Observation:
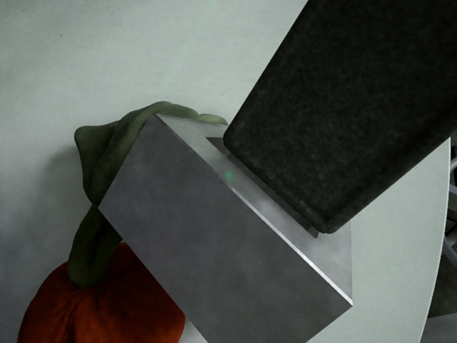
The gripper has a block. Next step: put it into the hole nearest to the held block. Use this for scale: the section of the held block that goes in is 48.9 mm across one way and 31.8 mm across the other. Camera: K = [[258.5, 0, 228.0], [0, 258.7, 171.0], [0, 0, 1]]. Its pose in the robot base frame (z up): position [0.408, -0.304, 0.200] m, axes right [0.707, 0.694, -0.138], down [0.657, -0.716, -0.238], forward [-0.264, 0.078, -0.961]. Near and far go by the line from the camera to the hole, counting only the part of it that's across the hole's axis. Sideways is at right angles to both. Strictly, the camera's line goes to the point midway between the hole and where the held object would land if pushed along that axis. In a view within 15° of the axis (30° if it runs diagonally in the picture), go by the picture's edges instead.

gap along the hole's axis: 0.39 cm

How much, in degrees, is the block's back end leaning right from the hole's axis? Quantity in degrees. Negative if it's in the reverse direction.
0
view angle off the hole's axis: 75°
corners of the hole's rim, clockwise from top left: (203, 136), (239, 138), (325, 213), (316, 239)
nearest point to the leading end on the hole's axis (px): (275, 170)

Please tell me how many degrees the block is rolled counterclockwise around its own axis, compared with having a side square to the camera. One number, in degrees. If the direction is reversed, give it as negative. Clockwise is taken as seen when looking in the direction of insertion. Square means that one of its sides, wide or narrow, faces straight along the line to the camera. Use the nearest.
-4

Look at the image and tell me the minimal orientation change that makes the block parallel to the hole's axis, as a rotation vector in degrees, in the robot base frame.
[-10, 0, 1]

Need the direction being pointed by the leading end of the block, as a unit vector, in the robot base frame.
[-0.02, -0.81, -0.58]
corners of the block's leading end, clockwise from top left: (219, 144), (255, 134), (336, 203), (321, 237)
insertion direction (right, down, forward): [-0.57, 0.75, 0.34]

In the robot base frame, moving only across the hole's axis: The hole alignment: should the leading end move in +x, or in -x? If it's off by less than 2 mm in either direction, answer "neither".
-x
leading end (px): (282, 176)
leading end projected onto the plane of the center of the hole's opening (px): (275, 183)

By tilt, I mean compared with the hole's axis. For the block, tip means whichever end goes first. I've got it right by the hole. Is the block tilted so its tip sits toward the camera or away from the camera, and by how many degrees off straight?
Tip away from the camera, 10°

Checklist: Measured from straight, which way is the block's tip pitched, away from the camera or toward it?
The tip is pitched 10° away from the camera.
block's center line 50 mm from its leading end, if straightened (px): (382, 59)

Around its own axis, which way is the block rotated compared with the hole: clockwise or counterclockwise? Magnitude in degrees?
counterclockwise, 2°
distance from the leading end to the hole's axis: 0.34 cm
